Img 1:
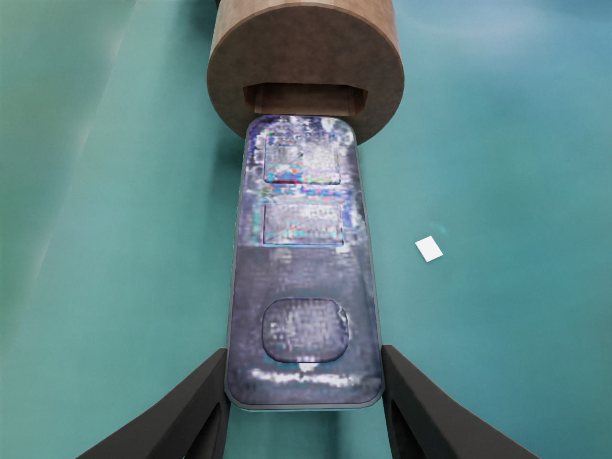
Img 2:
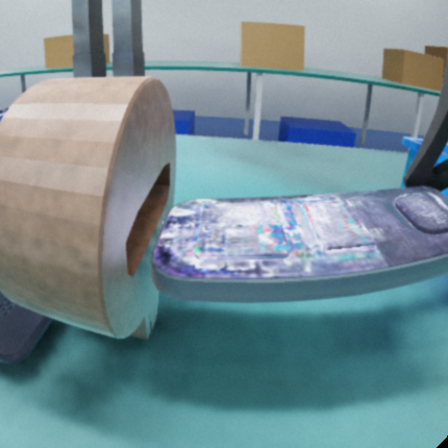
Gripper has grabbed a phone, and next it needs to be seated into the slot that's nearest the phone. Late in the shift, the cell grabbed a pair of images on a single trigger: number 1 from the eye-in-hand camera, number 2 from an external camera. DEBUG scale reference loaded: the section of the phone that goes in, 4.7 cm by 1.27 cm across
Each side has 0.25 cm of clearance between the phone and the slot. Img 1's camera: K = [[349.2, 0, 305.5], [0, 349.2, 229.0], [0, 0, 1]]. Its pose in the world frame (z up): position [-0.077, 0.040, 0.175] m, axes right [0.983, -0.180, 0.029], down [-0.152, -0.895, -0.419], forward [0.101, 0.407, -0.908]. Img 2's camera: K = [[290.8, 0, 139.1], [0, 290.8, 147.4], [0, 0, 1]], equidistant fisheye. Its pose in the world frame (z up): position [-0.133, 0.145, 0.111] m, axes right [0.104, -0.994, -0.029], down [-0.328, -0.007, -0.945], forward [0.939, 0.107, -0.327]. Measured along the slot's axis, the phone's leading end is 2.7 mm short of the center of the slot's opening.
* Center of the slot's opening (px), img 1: (305, 99)
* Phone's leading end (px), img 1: (300, 122)
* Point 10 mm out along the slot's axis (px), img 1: (305, 118)
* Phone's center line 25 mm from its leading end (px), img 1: (301, 164)
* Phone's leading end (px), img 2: (160, 240)
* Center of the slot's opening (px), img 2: (153, 209)
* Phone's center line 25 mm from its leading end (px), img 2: (237, 241)
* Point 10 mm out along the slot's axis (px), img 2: (184, 213)
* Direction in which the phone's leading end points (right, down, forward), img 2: [-0.96, 0.04, 0.29]
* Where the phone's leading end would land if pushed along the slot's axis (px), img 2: (152, 239)
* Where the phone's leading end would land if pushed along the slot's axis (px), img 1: (300, 117)

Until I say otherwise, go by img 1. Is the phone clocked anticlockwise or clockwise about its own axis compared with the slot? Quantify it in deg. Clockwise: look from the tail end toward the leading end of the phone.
Clockwise, 2 degrees

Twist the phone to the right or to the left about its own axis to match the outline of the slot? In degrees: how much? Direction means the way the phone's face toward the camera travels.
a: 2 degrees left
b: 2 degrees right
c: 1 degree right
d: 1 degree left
a

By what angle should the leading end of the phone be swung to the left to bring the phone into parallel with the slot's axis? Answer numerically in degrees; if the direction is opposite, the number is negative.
-1

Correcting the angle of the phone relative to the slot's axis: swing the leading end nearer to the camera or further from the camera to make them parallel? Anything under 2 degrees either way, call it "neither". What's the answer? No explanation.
Nearer

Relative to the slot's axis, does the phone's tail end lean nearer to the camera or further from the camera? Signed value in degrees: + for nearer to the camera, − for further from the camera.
6

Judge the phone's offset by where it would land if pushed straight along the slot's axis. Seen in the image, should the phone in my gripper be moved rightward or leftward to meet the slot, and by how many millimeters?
Rightward, 1.9 mm

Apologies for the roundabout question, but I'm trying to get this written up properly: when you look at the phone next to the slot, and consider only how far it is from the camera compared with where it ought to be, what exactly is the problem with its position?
It's too far from the camera

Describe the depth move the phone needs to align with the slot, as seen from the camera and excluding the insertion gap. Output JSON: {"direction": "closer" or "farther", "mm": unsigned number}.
{"direction": "closer", "mm": 10.6}

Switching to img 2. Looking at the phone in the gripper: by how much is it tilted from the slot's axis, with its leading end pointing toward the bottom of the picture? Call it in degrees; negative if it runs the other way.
6

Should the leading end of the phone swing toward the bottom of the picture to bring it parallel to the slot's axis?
No

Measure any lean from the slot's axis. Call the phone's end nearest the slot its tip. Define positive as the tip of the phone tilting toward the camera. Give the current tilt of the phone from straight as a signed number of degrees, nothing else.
-2
